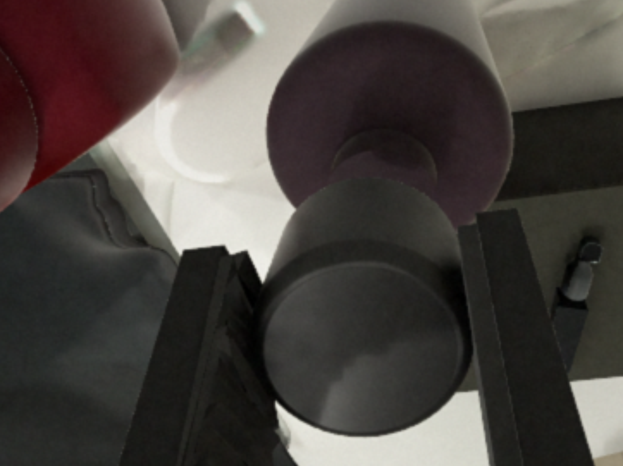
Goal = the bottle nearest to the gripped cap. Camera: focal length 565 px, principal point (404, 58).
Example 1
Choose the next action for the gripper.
Swing the gripped cap's tail end 5° away from the viewer, pivoting on its leading end. Move the gripped cap 3 mm away from the viewer. Then guide it straight on.

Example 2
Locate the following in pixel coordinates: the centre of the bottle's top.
(380, 200)

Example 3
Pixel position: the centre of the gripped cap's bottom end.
(369, 260)

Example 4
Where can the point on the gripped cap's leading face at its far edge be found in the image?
(358, 337)

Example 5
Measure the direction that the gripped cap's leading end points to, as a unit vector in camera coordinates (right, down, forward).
[-0.01, -0.23, 0.97]

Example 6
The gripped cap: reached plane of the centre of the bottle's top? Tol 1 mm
No

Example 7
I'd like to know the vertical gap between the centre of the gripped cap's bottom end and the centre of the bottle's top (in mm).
25

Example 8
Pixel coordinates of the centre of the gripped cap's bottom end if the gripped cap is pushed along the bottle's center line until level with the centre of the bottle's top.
(380, 188)

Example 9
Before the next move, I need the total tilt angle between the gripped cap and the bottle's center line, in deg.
5
